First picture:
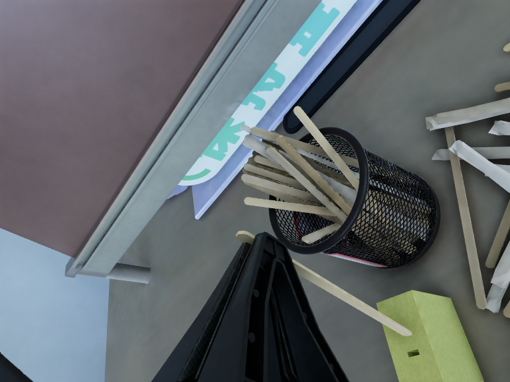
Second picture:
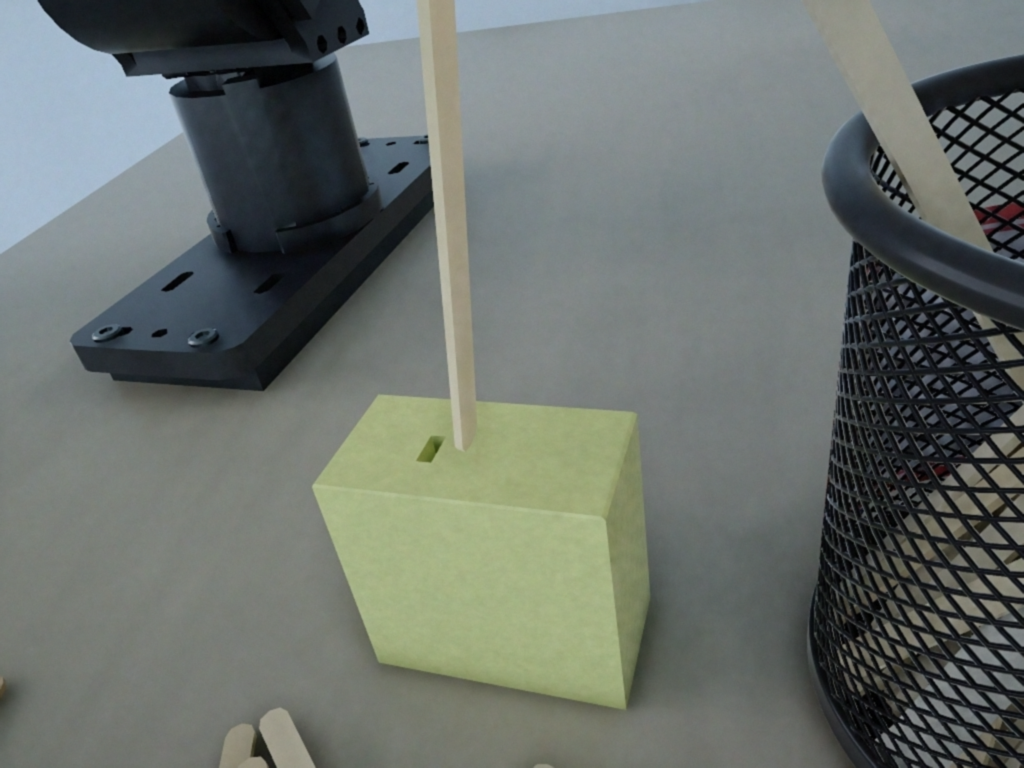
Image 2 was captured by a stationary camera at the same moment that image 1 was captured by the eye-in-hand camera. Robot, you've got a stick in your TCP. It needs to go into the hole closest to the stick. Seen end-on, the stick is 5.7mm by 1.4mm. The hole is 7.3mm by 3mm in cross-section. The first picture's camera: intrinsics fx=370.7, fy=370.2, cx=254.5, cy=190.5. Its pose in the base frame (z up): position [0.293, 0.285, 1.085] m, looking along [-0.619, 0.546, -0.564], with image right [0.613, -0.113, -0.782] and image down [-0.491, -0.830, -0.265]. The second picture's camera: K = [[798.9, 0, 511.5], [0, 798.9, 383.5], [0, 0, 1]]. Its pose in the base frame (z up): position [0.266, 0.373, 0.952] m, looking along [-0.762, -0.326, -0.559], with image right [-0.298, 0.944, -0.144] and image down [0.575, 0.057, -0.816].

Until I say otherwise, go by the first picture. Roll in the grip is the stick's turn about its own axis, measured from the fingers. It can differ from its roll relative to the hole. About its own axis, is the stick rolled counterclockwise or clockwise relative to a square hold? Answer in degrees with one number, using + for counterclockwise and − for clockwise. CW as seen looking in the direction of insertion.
-5

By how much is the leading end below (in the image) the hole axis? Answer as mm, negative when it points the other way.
-10

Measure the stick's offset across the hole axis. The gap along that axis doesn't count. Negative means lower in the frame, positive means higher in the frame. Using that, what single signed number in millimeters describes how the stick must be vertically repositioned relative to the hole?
-10 mm

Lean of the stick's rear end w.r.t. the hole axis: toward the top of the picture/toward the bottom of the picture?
up

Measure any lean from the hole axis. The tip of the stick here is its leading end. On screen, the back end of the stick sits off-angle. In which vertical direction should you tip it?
Down

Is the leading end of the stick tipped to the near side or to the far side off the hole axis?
far side

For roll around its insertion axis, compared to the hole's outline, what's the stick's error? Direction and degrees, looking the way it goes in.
Clockwise 6°

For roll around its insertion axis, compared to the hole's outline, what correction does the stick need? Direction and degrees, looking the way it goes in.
Counterclockwise 6°

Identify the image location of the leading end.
(409, 334)

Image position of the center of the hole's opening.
(413, 353)

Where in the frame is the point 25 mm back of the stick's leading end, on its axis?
(387, 321)

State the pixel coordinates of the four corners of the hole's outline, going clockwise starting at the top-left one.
(407, 352), (417, 349), (419, 354), (408, 357)

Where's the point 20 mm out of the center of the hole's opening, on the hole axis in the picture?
(393, 352)

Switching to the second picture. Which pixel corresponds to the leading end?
(466, 444)

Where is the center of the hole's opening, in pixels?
(431, 448)

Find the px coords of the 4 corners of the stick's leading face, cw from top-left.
(469, 433), (476, 435), (464, 456), (456, 453)

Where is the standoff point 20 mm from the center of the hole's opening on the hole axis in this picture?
(406, 354)

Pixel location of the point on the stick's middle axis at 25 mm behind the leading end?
(459, 333)

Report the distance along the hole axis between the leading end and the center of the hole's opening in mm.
5 mm

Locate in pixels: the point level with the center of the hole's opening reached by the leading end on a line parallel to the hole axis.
(472, 468)

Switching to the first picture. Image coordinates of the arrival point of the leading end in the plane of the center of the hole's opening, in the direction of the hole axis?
(413, 335)
